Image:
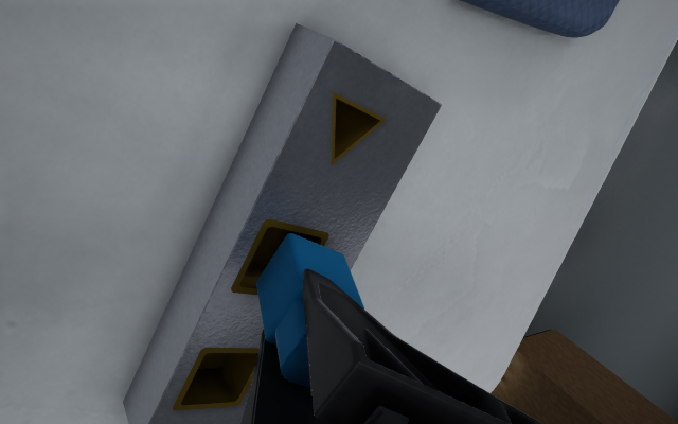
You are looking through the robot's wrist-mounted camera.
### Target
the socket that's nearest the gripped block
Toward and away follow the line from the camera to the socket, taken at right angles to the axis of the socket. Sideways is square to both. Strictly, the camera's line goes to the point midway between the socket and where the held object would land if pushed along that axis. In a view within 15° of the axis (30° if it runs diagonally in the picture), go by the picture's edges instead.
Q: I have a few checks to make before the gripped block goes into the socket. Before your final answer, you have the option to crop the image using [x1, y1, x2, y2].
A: [210, 180, 360, 330]
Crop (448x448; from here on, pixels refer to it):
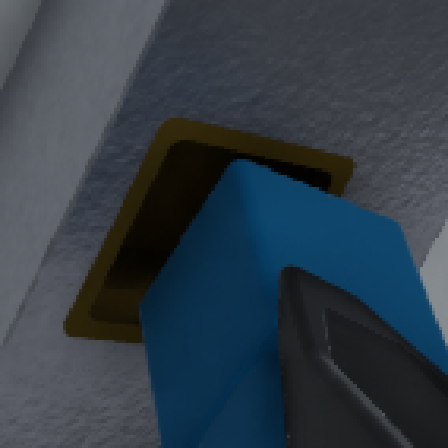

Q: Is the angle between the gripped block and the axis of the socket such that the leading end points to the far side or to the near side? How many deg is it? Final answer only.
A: 11 degrees to the far side

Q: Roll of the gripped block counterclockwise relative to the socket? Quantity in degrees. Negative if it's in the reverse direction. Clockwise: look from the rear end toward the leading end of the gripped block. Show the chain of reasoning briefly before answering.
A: Across its leading end, its midline runs from (182, 234) to (353, 298)
Matched to the socket, that would run from (181, 237) to (355, 296)
So it's rolled about 2° clockwise
So: -2
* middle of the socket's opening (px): (214, 244)
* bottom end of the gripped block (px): (270, 267)
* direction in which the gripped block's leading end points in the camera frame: [-0.23, -0.50, 0.83]
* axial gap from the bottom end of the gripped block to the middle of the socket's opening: 10.6 mm
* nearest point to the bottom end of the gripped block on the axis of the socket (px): (244, 280)
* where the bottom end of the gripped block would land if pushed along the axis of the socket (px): (241, 232)
